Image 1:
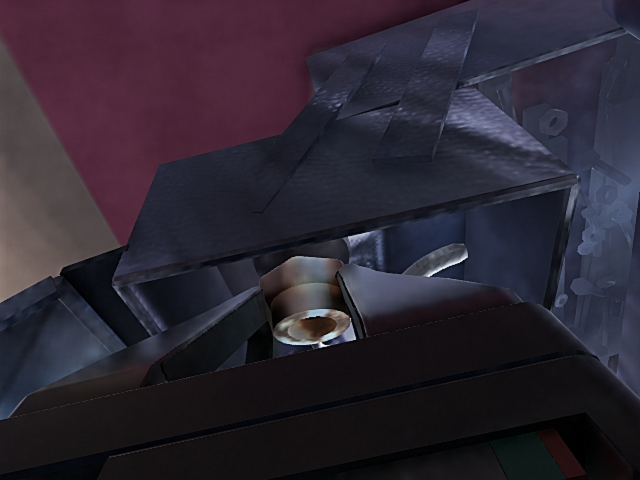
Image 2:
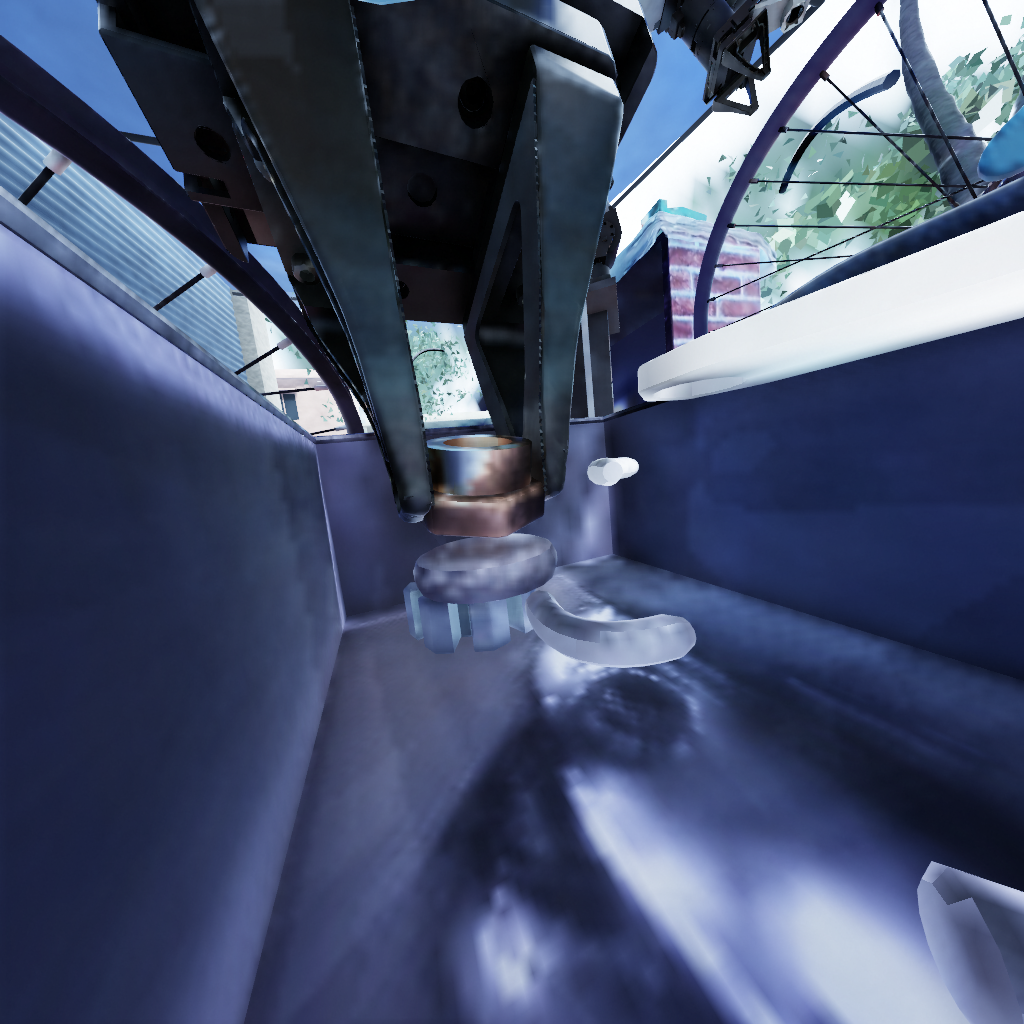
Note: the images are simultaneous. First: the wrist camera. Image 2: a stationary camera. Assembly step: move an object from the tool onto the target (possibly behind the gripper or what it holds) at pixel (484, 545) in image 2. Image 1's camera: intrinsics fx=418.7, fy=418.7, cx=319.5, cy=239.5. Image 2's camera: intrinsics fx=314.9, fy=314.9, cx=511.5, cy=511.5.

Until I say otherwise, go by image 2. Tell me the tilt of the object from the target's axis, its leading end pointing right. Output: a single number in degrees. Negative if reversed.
-4
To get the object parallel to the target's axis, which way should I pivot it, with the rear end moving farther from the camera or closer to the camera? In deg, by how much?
Farther, 14°
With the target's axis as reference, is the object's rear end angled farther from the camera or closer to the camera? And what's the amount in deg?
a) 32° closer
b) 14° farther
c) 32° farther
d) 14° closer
d
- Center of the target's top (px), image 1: (303, 263)
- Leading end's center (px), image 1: (304, 279)
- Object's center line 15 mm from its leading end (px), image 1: (311, 325)
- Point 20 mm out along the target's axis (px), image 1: (308, 310)
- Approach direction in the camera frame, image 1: [-0.10, -0.62, 0.78]
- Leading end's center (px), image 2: (481, 514)
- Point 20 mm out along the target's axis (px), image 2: (474, 456)
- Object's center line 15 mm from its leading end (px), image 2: (478, 446)
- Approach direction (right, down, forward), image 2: [0.11, 0.99, 0.12]
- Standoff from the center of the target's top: 7.1 mm
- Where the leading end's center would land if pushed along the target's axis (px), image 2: (484, 545)
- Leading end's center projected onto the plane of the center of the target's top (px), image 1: (302, 264)
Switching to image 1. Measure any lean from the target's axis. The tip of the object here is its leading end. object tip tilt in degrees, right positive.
-2
